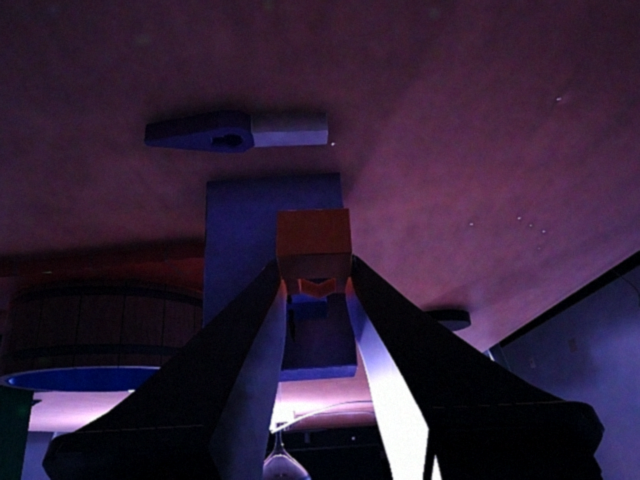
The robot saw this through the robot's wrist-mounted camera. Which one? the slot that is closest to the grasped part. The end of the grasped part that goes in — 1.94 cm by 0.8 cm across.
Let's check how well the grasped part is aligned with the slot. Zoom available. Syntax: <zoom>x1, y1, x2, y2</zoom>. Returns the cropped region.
<zoom>230, 170, 440, 380</zoom>
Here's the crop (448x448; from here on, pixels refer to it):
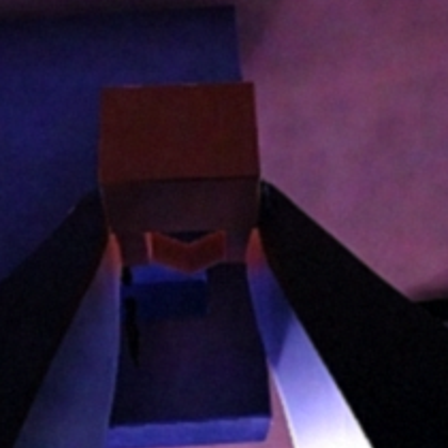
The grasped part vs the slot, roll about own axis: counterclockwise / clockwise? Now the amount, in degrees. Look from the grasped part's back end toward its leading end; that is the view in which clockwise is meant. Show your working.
Across its leading end, its midline runs from (171, 265) to (207, 264)
Matched to the slot, that would run from (171, 266) to (207, 264)
So it's rolled about 2° clockwise
So: clockwise, 2°
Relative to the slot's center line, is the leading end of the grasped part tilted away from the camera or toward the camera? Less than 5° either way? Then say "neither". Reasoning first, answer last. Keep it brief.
If it were straight, the grasped part would be seen about 16° from end-on
It's seen about 24° from end-on
Its back end leans 24 - 16 = 8° away from the camera, so its leading end points toward the camera
So: toward
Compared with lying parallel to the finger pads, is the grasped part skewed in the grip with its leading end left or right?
left
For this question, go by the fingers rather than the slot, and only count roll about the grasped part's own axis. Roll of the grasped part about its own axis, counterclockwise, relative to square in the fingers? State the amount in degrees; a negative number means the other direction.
-2
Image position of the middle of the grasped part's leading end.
(189, 265)
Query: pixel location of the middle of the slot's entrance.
(137, 286)
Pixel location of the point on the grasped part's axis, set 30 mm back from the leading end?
(181, 169)
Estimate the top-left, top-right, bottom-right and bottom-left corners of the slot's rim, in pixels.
(68, 258), (203, 249), (208, 315), (69, 325)
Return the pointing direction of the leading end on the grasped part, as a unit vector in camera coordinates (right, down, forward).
[0.03, 0.51, 0.86]
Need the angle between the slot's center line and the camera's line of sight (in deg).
15°
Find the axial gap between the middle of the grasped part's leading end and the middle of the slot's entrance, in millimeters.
10.3 mm
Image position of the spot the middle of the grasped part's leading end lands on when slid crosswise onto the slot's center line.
(132, 269)
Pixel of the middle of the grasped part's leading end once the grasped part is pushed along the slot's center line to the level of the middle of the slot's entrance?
(191, 282)
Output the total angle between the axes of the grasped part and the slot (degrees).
9°
